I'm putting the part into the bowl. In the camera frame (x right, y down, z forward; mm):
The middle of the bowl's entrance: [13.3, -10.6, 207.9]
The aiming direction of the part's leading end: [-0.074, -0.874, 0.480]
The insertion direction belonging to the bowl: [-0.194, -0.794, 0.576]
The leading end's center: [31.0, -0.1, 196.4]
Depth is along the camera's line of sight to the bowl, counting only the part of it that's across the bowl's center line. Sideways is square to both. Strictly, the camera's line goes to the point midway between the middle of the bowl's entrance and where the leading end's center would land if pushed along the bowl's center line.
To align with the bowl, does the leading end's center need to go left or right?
left
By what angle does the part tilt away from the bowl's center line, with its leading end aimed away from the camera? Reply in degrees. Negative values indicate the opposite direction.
-5
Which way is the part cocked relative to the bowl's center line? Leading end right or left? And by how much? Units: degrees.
right, 9°
